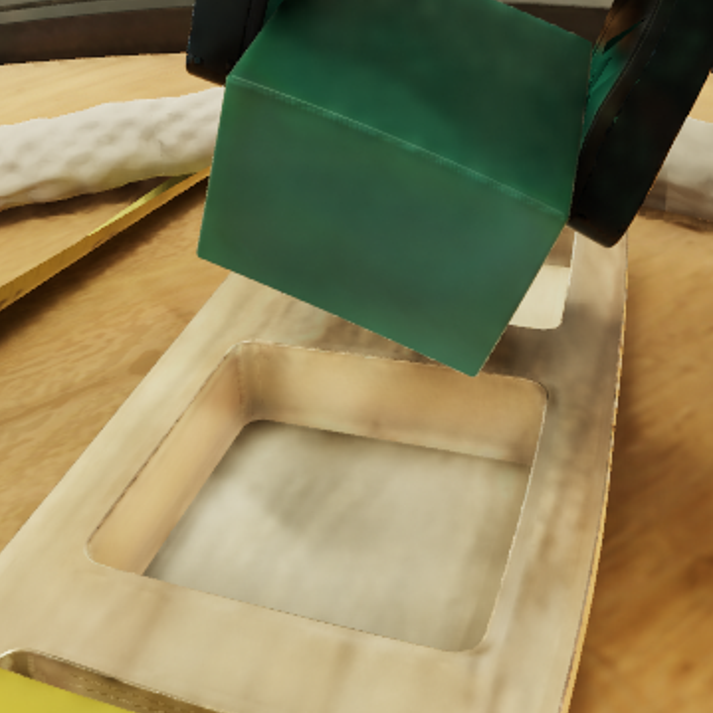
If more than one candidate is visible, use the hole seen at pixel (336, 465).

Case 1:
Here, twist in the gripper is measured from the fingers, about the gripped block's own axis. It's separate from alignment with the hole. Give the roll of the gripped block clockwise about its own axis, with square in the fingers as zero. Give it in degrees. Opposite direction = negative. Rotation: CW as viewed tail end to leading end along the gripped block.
1
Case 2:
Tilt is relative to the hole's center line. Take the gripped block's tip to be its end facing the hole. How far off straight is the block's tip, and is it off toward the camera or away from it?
20°, away from the camera
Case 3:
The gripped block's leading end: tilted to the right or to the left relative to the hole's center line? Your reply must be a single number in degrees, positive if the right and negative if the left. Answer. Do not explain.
-17
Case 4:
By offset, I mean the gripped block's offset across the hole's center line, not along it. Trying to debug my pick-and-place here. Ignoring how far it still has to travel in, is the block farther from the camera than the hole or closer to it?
Farther
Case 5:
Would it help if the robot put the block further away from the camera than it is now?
No
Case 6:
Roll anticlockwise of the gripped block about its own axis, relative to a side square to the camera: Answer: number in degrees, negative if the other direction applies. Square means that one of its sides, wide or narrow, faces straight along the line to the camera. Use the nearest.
-2
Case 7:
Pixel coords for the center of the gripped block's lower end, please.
(376, 219)
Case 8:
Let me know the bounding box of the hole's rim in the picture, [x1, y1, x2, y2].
[73, 339, 552, 659]
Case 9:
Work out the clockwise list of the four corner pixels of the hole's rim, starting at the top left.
(238, 339), (552, 383), (478, 659), (73, 557)
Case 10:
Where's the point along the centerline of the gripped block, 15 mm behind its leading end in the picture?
(412, 118)
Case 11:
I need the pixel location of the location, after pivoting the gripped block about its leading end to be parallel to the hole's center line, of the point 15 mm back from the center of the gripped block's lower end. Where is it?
(366, 94)
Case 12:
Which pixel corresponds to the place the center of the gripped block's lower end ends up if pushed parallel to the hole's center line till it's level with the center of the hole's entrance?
(381, 323)
